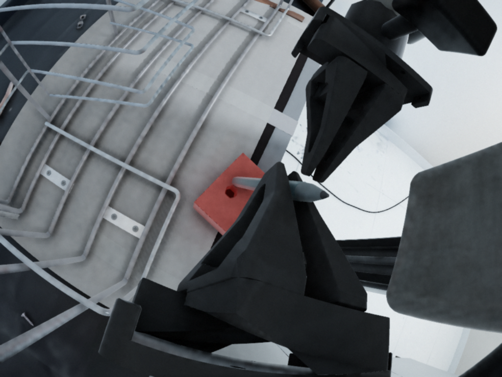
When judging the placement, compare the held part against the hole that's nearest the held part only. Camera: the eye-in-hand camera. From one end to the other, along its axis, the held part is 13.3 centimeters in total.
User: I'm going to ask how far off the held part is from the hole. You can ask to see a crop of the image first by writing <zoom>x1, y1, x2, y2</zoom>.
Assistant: <zoom>170, 140, 270, 240</zoom>
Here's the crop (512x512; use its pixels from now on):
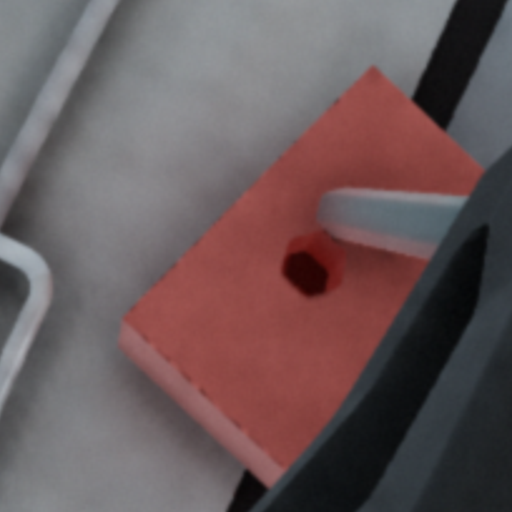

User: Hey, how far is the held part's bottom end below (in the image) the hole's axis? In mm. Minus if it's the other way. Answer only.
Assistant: -8.5

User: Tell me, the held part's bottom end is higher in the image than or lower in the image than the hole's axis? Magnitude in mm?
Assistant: Higher, 8.5 mm

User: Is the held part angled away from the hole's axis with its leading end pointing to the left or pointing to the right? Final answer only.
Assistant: Left

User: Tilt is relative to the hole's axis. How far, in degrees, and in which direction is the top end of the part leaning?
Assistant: 4° to the right

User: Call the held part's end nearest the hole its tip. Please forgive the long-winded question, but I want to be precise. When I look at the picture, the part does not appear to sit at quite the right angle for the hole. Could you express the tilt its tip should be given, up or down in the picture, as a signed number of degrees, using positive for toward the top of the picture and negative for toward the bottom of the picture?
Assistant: -15°

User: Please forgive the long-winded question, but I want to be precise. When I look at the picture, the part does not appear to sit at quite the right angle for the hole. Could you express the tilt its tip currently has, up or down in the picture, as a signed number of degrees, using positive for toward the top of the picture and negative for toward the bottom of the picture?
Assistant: +15°
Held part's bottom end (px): (339, 212)
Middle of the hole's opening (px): (314, 263)
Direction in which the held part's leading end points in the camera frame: [-0.31, -0.07, 0.95]
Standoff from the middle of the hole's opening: 3.5 mm
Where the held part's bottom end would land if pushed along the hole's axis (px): (335, 217)
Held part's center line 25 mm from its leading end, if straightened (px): (371, 174)
